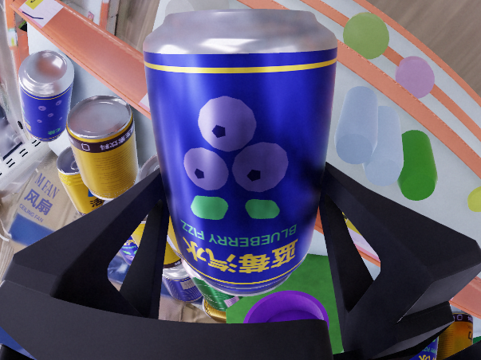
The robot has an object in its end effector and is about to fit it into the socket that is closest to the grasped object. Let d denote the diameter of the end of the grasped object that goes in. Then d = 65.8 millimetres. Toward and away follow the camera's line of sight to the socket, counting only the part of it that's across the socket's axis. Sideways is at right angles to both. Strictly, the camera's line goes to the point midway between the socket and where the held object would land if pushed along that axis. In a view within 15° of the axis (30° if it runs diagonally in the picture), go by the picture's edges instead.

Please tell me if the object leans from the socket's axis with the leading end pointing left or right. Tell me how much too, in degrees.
left, 15°
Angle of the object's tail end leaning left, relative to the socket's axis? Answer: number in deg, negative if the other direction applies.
-15
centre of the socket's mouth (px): x=284, y=326
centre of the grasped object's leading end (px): x=244, y=254
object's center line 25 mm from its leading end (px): x=243, y=221
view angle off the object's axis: 39°
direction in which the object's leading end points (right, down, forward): [0.01, 0.91, 0.41]
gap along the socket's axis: 117 mm
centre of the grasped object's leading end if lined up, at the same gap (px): x=246, y=253
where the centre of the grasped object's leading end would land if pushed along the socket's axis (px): x=283, y=327
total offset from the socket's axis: 1 mm
